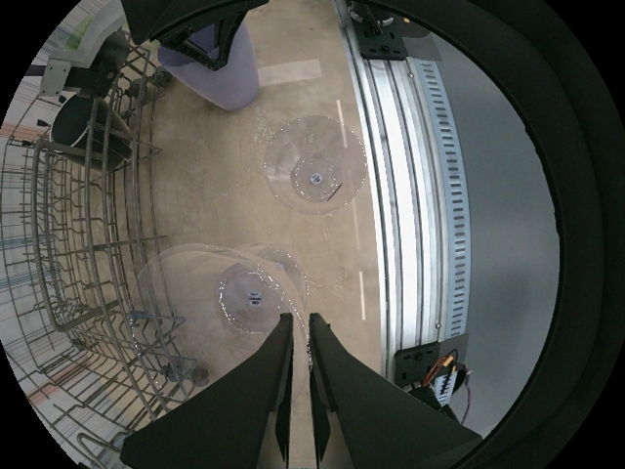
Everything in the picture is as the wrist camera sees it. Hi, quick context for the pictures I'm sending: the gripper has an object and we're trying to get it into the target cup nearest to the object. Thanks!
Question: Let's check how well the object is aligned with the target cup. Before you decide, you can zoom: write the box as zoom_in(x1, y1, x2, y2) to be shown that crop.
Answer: zoom_in(110, 180, 380, 450)
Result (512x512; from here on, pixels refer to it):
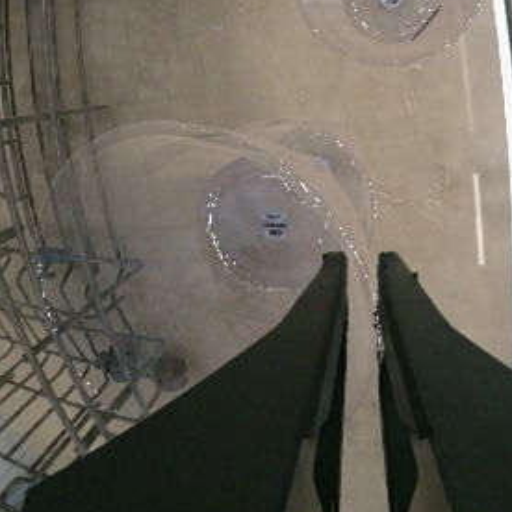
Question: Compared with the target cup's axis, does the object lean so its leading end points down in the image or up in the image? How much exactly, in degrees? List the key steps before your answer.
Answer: Leading end at (276, 223)
50 mm back along its center line: (236, 264)
If it were straight, that would be at (230, 281)
The difference has a component of 18.1 px up in the image
At about 3.03 px/mm, that's 18.1 / 3.03 = 6.0 mm
Its tail end leans asin(6.0 / 50) = 7° that way, so its leading end points down in the image
Answer: Down, 7°
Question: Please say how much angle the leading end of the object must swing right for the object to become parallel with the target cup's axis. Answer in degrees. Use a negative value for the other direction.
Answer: 3
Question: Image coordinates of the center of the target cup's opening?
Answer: (283, 211)
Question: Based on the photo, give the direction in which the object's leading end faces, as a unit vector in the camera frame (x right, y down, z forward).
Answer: [-0.01, 0.03, 1.00]
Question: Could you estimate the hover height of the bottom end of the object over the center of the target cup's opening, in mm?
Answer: 20.6 mm
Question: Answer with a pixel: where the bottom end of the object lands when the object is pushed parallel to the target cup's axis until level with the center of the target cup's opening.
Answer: (289, 206)
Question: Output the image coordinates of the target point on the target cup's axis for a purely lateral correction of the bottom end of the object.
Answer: (270, 227)
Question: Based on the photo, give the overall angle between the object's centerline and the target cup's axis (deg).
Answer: 7°
